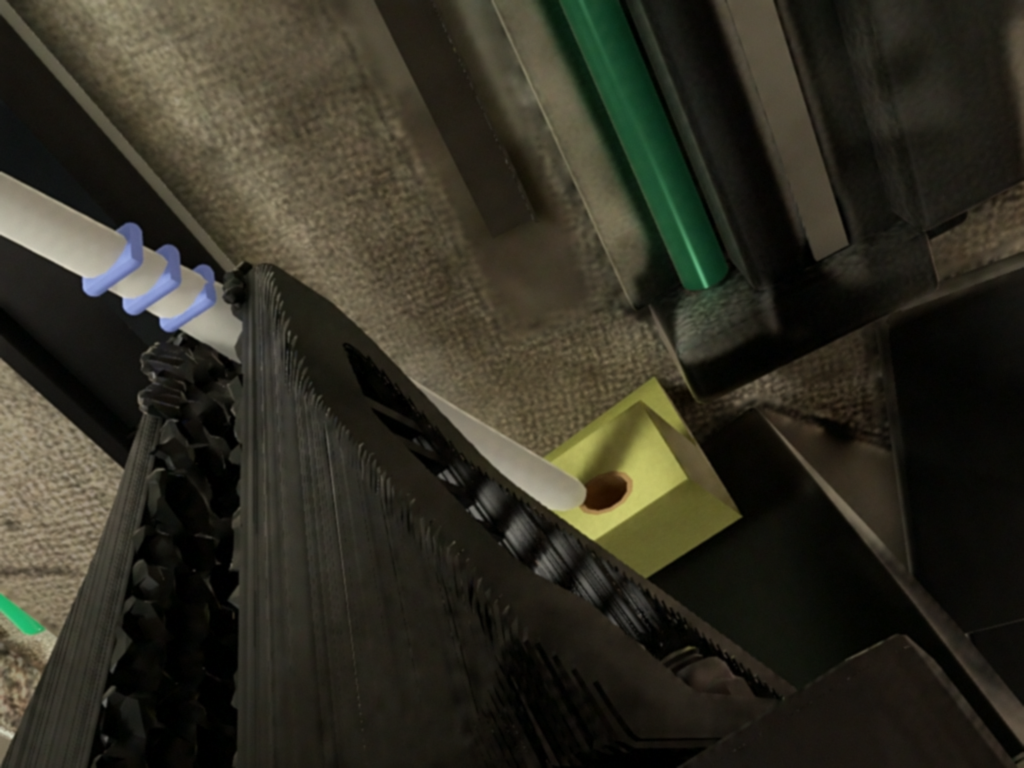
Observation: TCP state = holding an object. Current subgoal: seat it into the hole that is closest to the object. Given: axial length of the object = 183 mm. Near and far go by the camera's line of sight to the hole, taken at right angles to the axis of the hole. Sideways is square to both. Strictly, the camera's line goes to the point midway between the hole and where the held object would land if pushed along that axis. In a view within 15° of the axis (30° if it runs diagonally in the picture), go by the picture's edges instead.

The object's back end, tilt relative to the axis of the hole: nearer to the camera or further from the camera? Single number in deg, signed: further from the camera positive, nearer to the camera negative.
1

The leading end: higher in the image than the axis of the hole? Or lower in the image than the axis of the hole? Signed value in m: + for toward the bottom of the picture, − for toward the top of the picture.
0.0044

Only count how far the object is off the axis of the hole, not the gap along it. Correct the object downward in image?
No

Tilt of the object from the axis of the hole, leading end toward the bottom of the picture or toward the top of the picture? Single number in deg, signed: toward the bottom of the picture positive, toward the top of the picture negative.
1

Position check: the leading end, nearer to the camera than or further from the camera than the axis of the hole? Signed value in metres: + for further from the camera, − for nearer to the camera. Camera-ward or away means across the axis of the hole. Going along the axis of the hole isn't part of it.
0.0039

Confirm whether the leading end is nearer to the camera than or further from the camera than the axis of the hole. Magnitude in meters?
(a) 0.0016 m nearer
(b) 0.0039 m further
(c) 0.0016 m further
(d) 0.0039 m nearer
b
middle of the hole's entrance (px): [604, 492]
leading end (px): [576, 501]
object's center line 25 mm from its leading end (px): [522, 473]
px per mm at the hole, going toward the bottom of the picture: 4.6
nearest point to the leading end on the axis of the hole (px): [600, 490]
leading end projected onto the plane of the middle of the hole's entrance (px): [581, 503]
